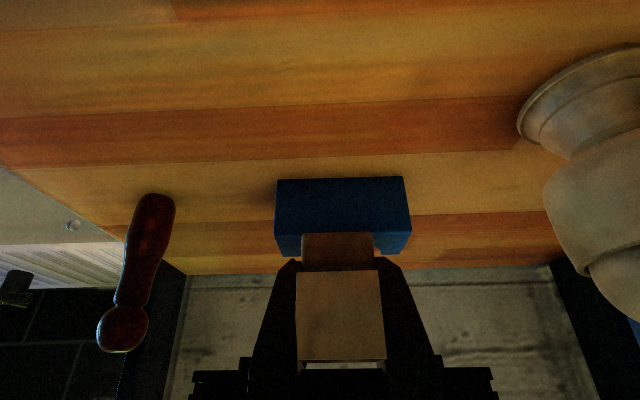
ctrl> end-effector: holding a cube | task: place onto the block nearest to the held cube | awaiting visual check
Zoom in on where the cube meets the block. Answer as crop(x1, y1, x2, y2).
crop(270, 230, 440, 400)
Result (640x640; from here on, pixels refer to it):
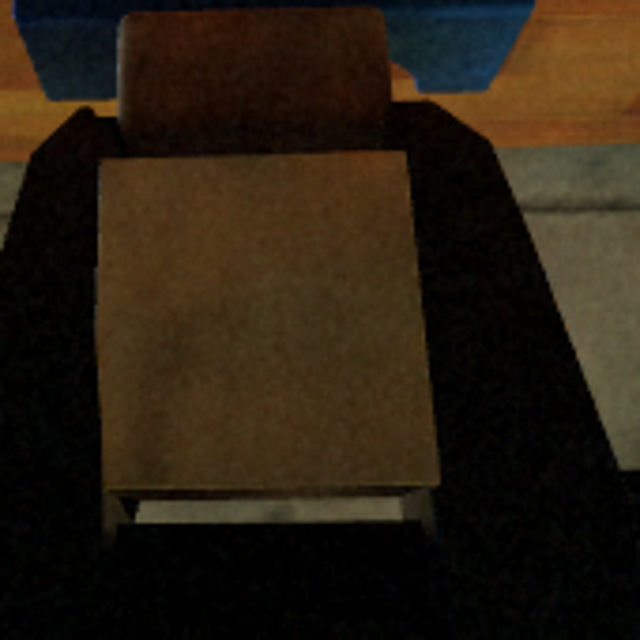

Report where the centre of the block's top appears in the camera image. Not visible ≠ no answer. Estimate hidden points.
(255, 168)

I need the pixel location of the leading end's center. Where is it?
(254, 193)

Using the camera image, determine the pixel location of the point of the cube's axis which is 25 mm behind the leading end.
(264, 452)

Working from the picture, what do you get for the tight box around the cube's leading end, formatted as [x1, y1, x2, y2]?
[99, 149, 405, 228]

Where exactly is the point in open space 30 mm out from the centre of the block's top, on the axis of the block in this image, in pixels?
(268, 453)

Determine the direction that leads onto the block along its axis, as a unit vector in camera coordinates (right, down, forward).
[-0.02, -0.87, 0.49]

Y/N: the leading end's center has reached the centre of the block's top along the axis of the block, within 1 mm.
no

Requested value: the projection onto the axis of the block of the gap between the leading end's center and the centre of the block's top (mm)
5.5 mm

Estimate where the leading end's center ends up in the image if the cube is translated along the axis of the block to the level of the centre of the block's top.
(252, 143)

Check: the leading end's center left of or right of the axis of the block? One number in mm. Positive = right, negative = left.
-0.3

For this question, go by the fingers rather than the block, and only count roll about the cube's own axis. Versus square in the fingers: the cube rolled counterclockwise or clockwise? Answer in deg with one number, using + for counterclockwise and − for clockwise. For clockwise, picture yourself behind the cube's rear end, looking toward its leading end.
0

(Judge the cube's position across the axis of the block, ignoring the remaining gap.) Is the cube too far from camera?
No

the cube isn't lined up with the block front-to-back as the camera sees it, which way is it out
forward, toward the camera

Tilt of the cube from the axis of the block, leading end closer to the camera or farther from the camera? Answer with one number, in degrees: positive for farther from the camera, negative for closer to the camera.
0
